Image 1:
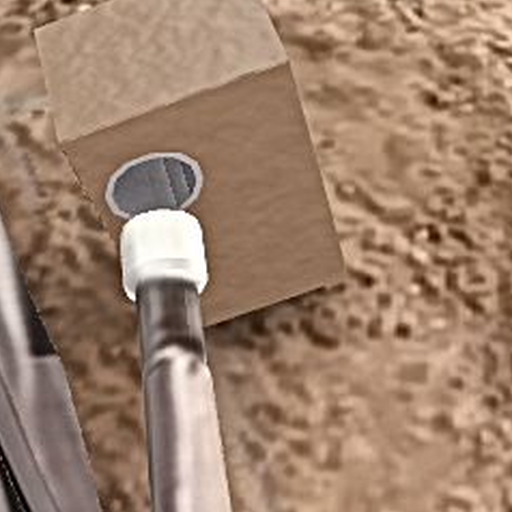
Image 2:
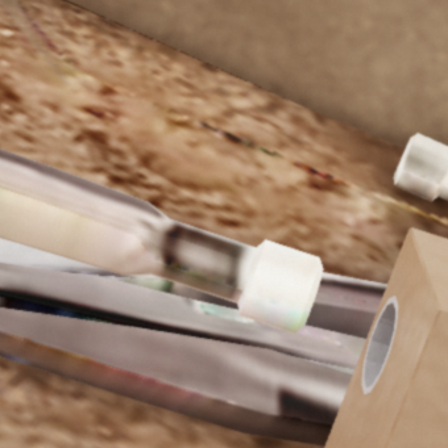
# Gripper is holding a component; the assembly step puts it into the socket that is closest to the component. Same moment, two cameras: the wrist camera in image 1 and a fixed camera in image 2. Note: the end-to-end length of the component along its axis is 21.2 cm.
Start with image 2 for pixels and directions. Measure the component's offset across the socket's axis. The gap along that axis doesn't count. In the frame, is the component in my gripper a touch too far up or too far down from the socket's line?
up

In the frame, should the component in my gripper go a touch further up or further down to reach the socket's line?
down

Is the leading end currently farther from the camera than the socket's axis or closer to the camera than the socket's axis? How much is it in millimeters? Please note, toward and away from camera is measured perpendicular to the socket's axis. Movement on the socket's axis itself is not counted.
1.2 mm closer

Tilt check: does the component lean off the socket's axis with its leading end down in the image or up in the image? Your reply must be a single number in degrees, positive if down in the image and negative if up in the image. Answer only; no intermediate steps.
1

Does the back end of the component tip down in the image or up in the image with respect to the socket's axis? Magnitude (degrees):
1° up

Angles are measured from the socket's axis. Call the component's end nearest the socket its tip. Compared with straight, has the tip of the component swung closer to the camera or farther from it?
closer
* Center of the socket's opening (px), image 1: [154, 187]
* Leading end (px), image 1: [160, 229]
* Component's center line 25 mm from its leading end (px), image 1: [168, 312]
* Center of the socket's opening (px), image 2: [379, 344]
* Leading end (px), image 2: [313, 297]
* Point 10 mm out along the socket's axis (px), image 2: [342, 333]
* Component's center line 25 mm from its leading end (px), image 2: [218, 266]
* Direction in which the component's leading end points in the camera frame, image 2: [0.95, 0.32, 0.07]
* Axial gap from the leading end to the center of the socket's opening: 20.0 mm
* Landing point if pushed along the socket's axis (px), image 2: [388, 320]
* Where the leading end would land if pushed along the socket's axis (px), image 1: [144, 173]

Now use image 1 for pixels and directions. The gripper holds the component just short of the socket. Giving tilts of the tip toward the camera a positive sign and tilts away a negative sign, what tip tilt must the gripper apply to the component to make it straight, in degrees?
-2°

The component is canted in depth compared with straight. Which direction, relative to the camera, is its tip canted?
Toward the camera
